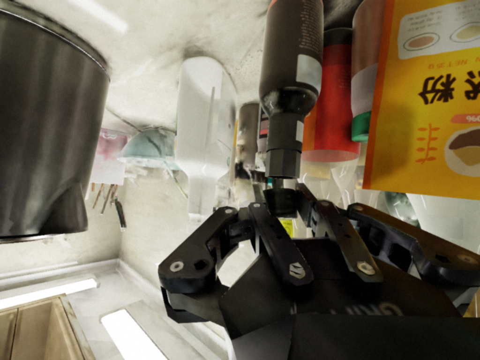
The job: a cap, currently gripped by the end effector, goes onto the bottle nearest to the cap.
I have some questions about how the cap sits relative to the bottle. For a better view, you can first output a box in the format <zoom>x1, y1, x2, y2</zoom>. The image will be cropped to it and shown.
<zoom>220, 150, 320, 250</zoom>
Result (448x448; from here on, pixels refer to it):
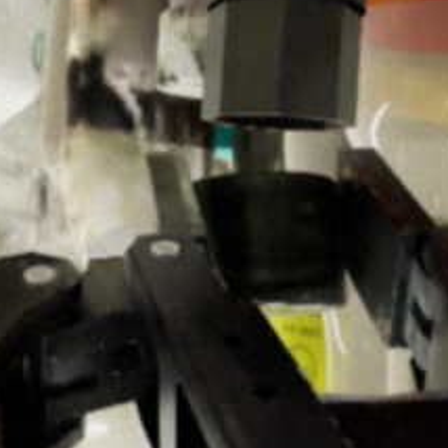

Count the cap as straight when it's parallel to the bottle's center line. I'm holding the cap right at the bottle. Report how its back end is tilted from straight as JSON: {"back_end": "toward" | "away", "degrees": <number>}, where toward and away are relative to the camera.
{"back_end": "toward", "degrees": 10}

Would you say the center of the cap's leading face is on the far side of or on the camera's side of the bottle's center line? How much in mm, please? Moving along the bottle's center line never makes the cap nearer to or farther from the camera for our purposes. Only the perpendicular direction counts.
Unclear from this view: probably between 2 mm to the far side and 18 mm to the far side. I'd look again from closer, or from another side.

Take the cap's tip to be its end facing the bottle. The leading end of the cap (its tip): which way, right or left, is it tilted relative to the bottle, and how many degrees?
Left, 8°
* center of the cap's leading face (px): (252, 189)
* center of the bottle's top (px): (276, 122)
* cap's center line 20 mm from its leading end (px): (261, 289)
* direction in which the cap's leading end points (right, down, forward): [-0.03, -0.96, 0.27]
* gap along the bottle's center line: 12 mm
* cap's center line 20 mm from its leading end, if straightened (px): (246, 289)
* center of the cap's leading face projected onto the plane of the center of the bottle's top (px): (256, 128)
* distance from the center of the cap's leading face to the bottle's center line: 13 mm
